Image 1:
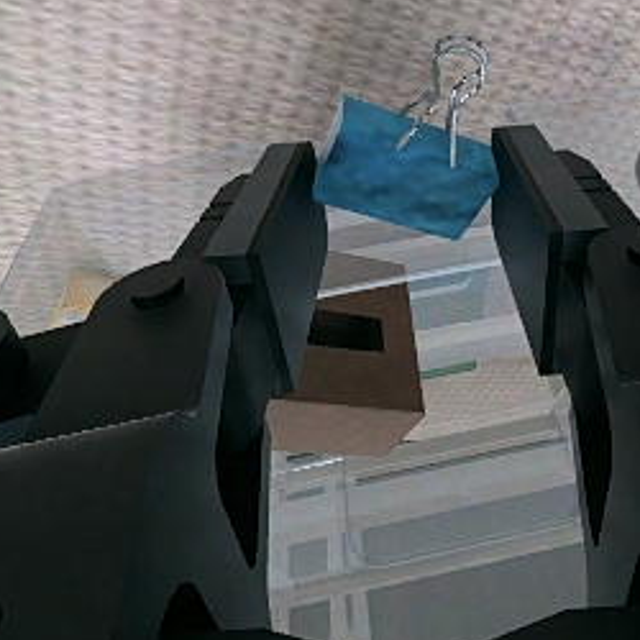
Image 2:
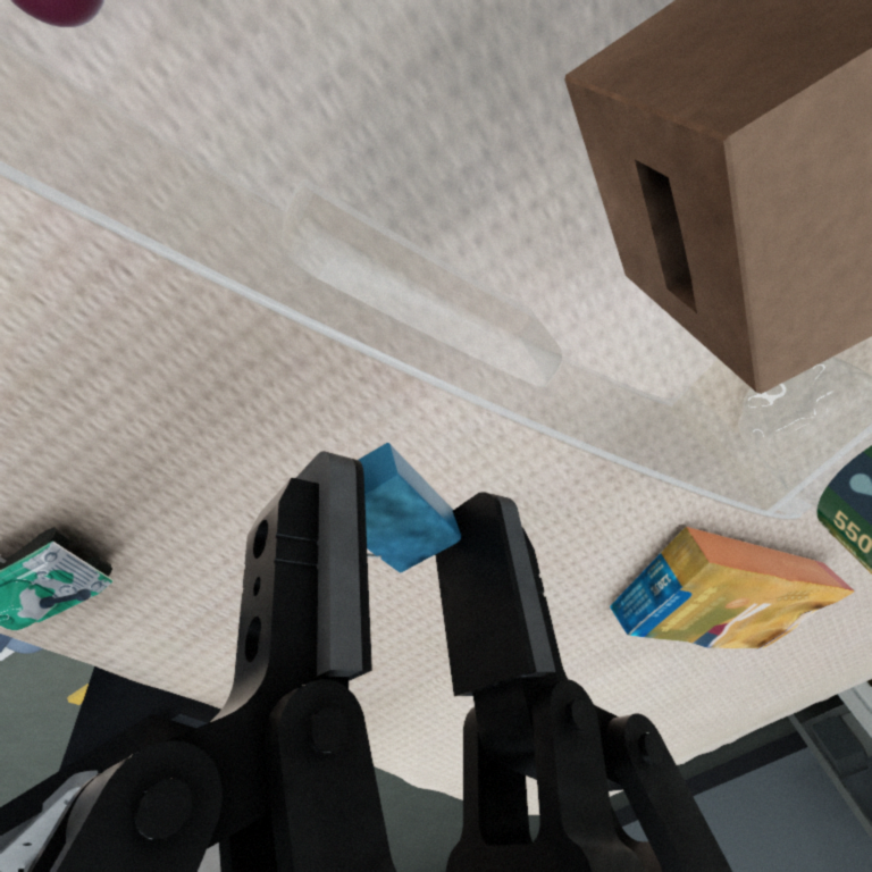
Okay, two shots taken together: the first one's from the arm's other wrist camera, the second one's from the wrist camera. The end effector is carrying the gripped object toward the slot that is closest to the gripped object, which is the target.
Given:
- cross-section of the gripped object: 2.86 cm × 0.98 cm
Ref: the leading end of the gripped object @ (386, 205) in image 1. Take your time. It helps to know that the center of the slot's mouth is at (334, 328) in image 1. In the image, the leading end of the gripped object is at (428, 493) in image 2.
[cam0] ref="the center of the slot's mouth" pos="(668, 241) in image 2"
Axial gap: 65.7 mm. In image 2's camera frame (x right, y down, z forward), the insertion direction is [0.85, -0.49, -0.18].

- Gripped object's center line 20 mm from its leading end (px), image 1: (433, 121)
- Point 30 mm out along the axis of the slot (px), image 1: (370, 265)
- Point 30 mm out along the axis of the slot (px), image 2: (532, 322)
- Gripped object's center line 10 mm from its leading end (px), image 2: (388, 515)
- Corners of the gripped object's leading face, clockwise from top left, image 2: (388, 440), (452, 507), (463, 539), (398, 475)
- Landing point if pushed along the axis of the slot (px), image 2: (729, 327)
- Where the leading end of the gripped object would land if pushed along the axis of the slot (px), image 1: (291, 378)

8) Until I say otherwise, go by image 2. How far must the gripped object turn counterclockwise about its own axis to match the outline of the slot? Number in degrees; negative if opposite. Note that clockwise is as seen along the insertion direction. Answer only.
3.7

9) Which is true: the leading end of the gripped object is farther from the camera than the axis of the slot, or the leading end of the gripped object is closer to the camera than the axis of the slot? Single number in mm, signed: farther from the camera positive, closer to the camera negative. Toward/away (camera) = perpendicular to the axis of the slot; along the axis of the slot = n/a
-5

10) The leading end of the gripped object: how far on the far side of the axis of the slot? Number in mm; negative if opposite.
-5

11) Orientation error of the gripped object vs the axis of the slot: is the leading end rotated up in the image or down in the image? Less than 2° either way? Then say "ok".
ok

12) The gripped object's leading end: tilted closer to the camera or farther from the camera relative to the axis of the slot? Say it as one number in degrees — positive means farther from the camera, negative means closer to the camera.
0.5
